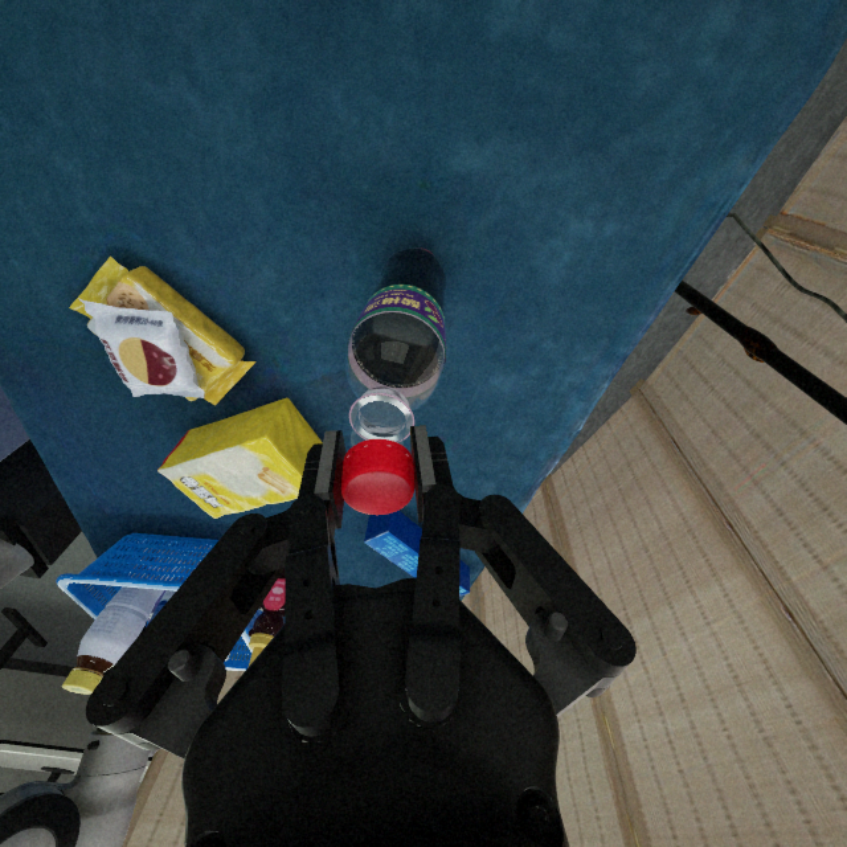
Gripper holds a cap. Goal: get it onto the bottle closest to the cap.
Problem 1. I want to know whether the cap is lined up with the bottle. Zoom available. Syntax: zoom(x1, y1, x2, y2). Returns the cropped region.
zoom(310, 380, 450, 520)
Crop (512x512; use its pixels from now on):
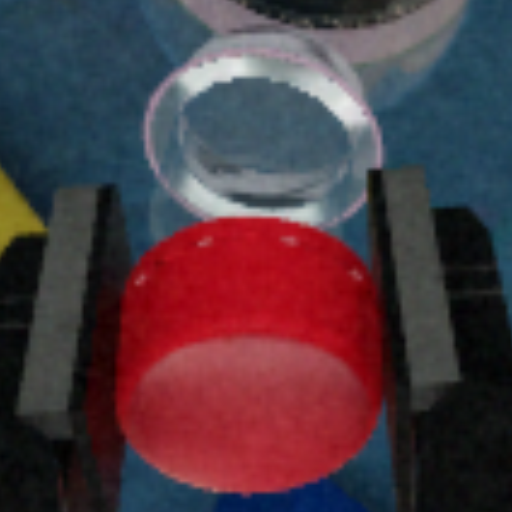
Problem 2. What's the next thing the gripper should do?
Swing the cap's tail end 8 degrees left, pivoting on its leading end. Shift the cap 2.9 mm left. Then slide it straight on.
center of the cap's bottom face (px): (251, 309)
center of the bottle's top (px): (244, 229)
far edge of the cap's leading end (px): (233, 393)
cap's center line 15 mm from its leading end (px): (250, 404)
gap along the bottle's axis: 14.0 mm
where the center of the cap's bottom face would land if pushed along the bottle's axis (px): (267, 231)
